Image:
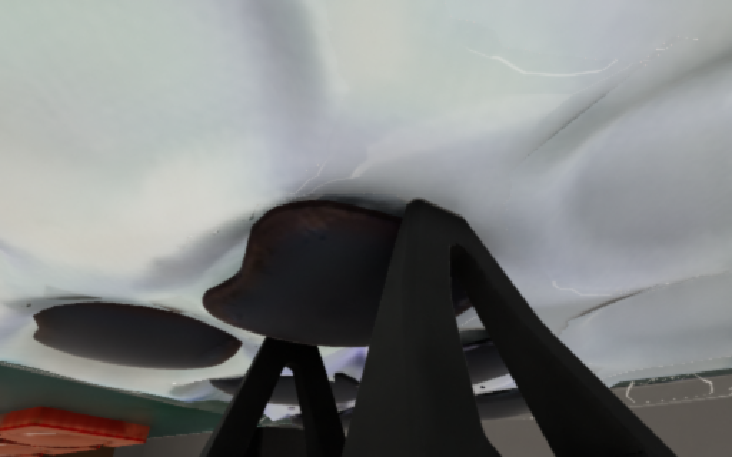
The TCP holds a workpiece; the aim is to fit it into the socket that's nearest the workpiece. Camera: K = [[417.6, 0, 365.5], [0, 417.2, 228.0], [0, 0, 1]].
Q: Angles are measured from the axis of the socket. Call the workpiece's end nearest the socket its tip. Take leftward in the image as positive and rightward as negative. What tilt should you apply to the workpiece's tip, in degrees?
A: -2°
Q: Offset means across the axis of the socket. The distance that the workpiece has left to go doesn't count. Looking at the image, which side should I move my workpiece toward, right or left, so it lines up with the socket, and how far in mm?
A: Right, 3.6 mm
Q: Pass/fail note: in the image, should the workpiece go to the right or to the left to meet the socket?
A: To the right
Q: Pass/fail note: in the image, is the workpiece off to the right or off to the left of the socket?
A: Off to the left
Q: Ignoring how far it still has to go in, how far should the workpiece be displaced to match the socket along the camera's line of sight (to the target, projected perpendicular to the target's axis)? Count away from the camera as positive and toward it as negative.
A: +8.9 mm
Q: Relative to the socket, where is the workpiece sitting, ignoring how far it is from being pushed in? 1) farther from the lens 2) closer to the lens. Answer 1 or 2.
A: 2
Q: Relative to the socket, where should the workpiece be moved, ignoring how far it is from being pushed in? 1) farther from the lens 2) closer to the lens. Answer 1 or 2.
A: 1
